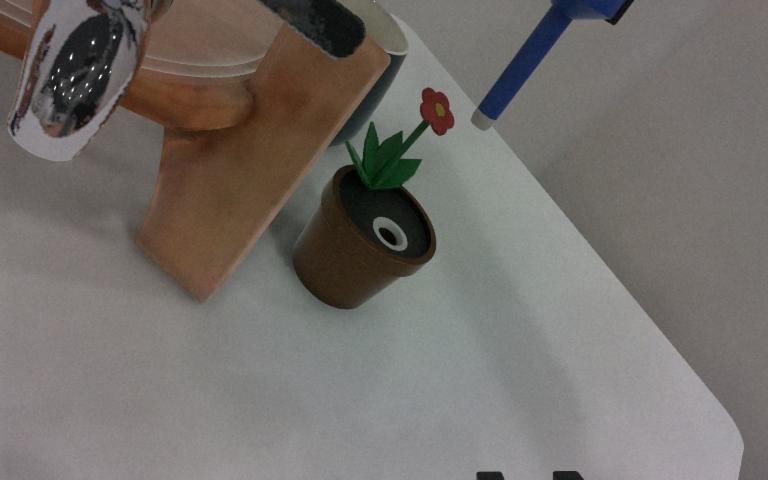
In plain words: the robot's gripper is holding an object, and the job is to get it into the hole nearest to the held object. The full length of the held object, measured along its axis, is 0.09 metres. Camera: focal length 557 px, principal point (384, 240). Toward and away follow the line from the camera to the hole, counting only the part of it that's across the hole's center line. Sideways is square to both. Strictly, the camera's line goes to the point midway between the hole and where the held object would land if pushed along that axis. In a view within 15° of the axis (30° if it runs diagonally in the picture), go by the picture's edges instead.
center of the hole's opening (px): (390, 233)
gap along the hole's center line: 70.3 mm
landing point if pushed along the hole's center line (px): (387, 219)
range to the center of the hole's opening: 28.7 cm
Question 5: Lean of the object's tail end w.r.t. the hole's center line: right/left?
left
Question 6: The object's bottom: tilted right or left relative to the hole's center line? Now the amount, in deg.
right, 7°
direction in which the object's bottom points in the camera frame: [-0.49, 0.67, 0.55]
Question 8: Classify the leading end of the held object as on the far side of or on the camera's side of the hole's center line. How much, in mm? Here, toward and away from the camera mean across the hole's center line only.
far side, 8.1 mm
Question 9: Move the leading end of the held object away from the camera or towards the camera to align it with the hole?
towards
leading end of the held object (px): (478, 124)
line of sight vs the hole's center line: 58°
